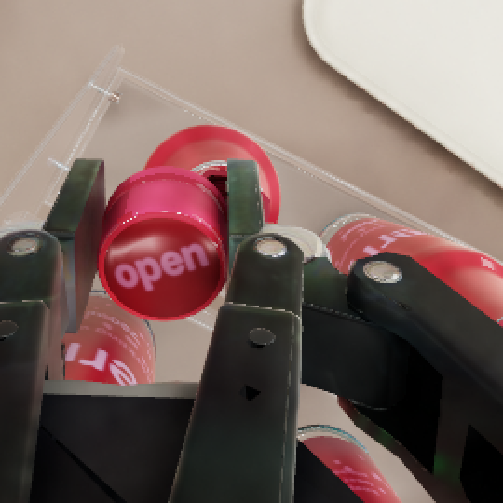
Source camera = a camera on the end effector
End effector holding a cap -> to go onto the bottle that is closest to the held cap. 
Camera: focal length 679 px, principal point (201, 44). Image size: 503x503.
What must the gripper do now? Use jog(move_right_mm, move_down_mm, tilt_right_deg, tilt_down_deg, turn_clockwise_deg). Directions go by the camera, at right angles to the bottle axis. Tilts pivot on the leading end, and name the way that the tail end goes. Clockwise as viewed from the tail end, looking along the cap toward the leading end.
jog(14.0, -0.5, 3, -26, 0)

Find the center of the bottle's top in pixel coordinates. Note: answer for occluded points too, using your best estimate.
(224, 216)

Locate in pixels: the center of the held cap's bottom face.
(167, 222)

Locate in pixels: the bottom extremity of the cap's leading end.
(168, 276)

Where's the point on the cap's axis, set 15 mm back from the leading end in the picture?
(163, 261)

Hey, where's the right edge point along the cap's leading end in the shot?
(230, 224)

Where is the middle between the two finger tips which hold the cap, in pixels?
(169, 202)

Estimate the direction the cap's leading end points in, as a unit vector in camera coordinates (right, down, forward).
[0.01, -0.30, 0.95]

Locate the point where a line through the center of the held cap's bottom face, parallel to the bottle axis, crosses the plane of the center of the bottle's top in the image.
(167, 218)
